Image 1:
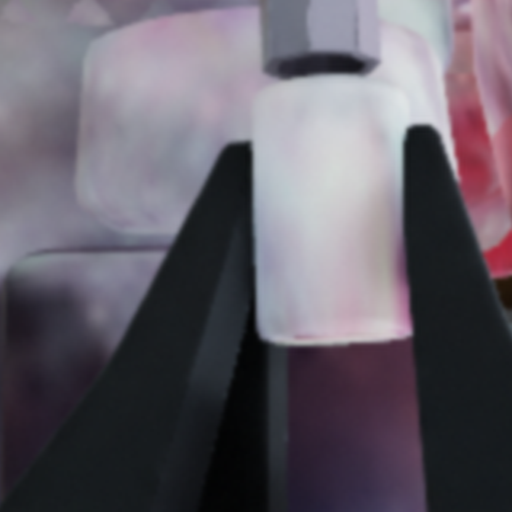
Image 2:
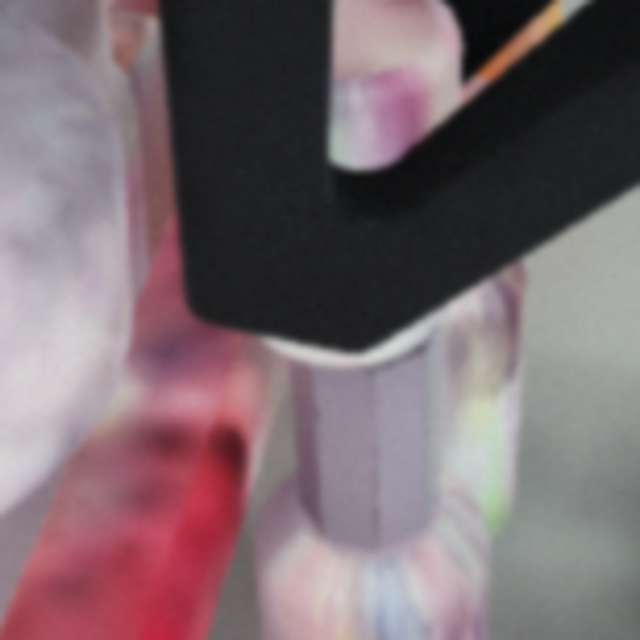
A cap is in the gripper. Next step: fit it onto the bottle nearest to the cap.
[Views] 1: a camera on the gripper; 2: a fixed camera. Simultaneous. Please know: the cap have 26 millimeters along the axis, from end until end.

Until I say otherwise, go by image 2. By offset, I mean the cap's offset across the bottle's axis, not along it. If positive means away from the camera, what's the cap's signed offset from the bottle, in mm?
-0.6 mm

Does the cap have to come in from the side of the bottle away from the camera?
No

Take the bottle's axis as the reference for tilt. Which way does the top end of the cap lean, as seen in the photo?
Right

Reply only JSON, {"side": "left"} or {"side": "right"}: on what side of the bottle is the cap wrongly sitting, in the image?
{"side": "left"}

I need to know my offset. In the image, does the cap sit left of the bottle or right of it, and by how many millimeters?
Left of it, 1.7 mm
